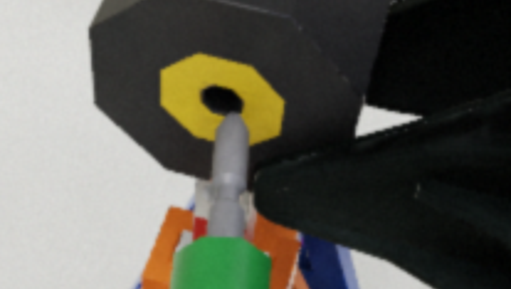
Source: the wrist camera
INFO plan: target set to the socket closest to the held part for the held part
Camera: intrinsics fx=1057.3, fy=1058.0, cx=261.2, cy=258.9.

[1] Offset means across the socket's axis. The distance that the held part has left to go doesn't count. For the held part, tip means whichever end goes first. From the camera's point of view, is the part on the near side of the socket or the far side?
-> The far side.
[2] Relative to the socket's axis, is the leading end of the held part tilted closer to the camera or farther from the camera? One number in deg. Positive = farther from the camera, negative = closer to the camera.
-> 8.2
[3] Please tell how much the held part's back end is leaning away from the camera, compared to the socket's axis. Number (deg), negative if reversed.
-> -8.2
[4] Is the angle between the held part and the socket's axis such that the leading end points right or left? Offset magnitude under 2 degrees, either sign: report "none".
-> Left
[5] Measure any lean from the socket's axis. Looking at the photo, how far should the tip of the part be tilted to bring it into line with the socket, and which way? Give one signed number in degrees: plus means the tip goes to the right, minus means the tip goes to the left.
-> 10.3°
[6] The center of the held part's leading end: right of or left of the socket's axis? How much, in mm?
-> 2.9 mm right
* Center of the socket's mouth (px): (221, 102)
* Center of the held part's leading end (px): (233, 117)
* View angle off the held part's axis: 44.0 degrees
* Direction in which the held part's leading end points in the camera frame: [0.04, -0.78, 0.62]
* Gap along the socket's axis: 1.4 mm
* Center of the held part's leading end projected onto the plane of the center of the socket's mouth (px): (235, 111)
